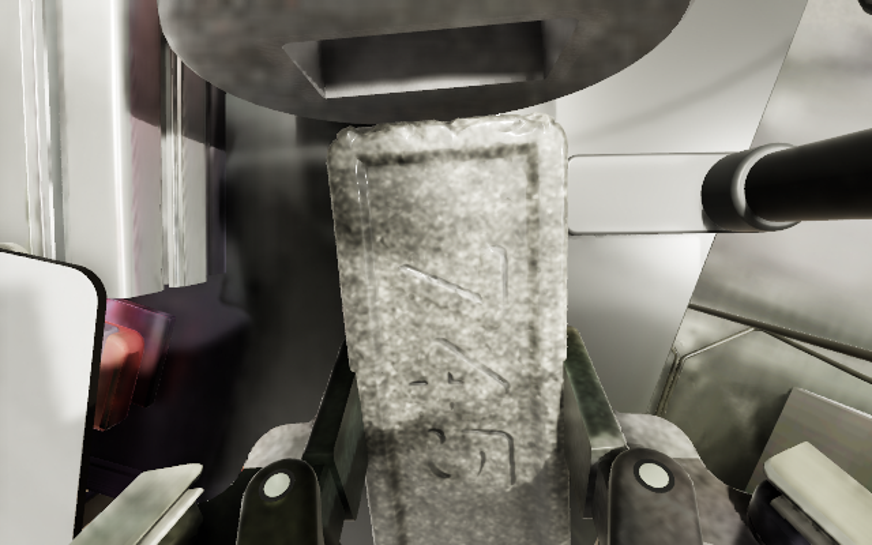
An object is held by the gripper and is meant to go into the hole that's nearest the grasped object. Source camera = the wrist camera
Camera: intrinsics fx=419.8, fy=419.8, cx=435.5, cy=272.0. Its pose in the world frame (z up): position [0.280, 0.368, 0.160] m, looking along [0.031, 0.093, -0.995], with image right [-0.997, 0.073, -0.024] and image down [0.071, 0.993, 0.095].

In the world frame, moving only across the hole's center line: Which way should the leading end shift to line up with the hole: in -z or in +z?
+z
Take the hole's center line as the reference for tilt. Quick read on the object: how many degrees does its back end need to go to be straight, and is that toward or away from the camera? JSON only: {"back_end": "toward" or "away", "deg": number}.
{"back_end": "toward", "deg": 6}
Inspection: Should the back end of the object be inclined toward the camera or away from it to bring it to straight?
The back end should be inclined 6° toward the camera.
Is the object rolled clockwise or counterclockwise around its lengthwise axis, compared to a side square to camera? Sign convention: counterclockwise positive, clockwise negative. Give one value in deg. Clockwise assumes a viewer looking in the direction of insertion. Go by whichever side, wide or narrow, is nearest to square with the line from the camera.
2
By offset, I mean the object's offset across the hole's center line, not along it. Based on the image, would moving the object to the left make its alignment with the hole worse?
No
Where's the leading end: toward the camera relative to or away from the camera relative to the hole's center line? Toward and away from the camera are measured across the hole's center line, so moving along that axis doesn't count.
away
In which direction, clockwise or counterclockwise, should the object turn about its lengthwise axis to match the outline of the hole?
clockwise
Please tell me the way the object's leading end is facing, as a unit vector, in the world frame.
[0.00, -0.99, 0.10]
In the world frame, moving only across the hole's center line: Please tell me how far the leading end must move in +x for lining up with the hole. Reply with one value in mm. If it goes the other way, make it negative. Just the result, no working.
1.8
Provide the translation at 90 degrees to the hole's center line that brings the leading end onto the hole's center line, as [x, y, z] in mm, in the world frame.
[1.8, 0.0, 12.3]
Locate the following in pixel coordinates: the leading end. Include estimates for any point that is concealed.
[443, 122]
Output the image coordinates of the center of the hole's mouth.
[431, 64]
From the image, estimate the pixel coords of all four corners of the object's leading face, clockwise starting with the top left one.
[332, 122], [550, 102], [530, 122], [364, 137]
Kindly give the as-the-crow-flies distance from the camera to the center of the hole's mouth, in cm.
9.5 cm
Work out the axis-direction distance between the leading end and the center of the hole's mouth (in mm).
8.4 mm
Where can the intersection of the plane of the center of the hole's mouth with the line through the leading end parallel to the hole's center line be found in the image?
[440, 85]
